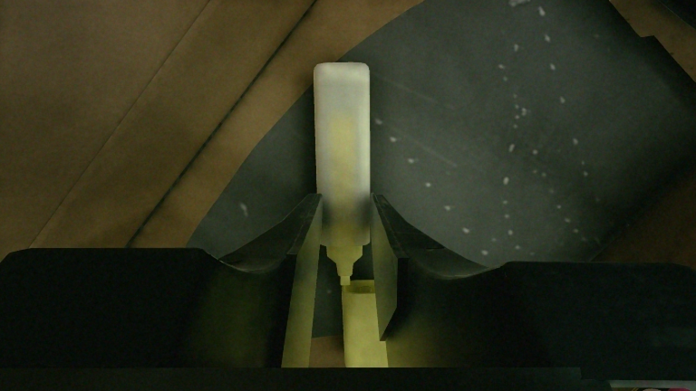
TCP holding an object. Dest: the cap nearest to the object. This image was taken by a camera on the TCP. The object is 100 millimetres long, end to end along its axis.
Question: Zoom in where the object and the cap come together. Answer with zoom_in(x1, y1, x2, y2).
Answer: zoom_in(250, 190, 400, 340)
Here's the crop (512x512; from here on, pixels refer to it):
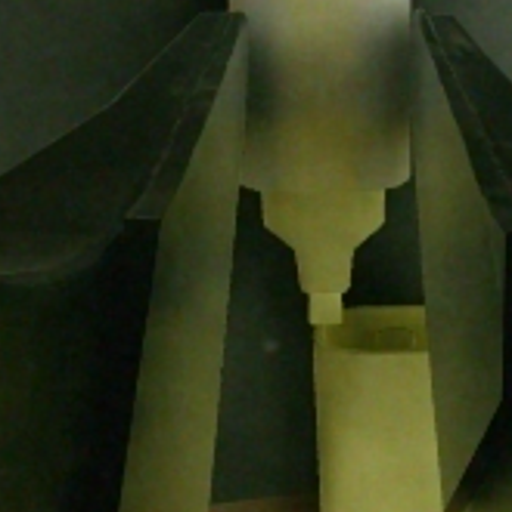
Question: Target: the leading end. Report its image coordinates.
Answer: (325, 322)
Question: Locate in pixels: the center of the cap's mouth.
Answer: (396, 328)
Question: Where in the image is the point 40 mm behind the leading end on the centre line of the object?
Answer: (320, 50)
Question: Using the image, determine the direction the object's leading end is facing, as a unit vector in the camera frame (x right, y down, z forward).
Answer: [0.01, 0.97, 0.25]
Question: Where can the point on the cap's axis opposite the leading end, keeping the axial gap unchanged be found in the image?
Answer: (395, 313)
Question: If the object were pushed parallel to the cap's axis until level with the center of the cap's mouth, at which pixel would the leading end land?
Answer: (326, 337)
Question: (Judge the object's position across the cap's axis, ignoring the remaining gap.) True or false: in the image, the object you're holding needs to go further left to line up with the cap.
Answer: False
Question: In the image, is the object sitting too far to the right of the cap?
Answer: No
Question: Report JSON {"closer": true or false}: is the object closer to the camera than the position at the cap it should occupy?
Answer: {"closer": true}
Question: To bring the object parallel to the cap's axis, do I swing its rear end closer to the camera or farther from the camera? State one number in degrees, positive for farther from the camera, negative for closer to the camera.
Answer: 4
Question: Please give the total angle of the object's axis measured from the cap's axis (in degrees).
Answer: 4 degrees
